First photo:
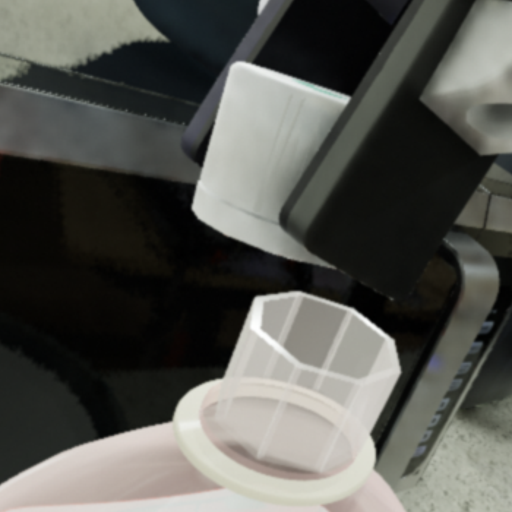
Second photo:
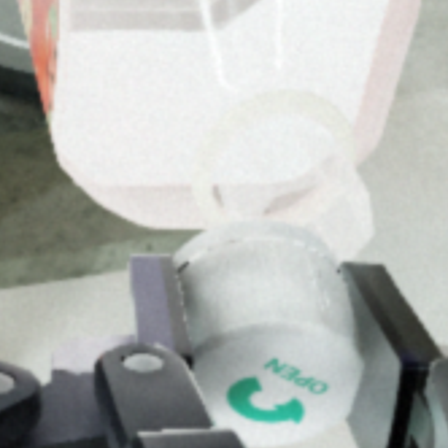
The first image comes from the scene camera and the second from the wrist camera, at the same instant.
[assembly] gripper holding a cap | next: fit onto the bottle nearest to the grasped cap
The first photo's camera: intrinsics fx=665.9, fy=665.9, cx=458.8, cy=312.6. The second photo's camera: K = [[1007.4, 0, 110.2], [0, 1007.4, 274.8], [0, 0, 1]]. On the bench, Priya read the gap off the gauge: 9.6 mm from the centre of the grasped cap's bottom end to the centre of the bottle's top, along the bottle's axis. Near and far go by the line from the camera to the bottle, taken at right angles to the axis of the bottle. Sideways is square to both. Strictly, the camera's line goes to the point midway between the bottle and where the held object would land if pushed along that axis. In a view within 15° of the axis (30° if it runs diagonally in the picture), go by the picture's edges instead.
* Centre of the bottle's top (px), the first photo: (328, 334)
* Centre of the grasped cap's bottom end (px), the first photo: (297, 238)
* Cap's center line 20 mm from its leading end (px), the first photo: (332, 114)
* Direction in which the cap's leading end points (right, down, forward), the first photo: [-0.33, 0.90, 0.29]
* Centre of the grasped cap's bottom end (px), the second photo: (248, 287)
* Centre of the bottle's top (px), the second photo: (307, 234)
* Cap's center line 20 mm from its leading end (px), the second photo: (261, 375)
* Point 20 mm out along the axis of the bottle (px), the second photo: (342, 311)
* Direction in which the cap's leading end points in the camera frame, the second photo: [0.00, -0.68, 0.74]
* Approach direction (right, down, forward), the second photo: [-0.14, -0.65, 0.74]
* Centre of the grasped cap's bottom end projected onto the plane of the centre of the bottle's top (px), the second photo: (235, 252)
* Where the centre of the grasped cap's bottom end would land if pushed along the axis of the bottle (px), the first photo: (277, 288)
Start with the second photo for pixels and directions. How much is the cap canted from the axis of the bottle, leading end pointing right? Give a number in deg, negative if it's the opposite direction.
8
